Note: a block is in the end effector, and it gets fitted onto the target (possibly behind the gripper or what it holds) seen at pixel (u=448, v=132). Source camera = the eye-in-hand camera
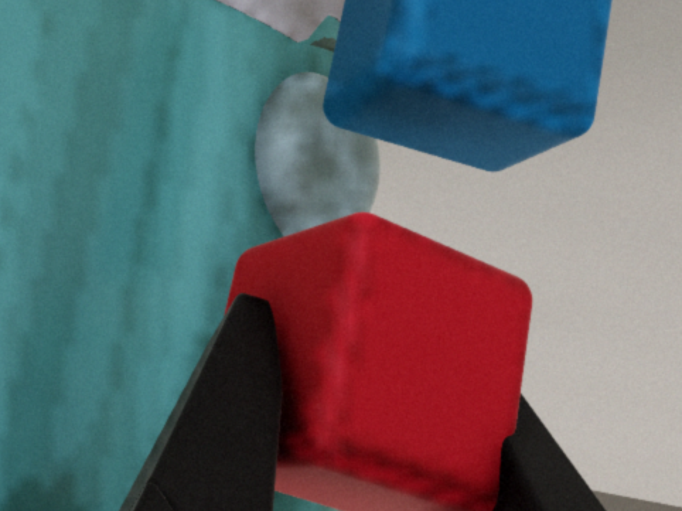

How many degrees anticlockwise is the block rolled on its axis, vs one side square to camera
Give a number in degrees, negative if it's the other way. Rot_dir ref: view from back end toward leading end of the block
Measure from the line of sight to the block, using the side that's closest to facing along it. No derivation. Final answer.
-33
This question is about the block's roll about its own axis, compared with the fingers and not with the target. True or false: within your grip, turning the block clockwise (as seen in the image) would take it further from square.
True
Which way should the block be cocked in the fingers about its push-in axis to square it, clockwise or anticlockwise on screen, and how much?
anticlockwise, 13°
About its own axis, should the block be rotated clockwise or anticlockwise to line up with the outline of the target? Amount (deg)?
Anticlockwise, 14°
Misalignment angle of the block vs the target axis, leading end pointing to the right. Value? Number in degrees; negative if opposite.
0
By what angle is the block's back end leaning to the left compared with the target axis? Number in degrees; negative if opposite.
0
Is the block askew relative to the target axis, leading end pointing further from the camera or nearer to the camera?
Further
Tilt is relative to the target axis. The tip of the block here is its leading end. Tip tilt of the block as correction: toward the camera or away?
As correction, the tip should be tilted 7° toward the camera.
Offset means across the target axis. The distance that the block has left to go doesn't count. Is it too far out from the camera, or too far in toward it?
Too far in toward the camera, 5 mm.
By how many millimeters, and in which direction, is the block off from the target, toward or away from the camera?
5 mm toward the camera
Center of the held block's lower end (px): [383, 261]
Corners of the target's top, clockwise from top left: [318, 126], [388, 75], [593, 138], [497, 178]
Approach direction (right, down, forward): [0.20, -0.94, 0.27]
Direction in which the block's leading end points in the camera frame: [0.20, -0.90, 0.38]
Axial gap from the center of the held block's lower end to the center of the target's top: 18 mm
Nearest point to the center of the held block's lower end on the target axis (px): [422, 277]
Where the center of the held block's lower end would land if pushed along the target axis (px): [411, 112]
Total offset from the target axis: 7 mm
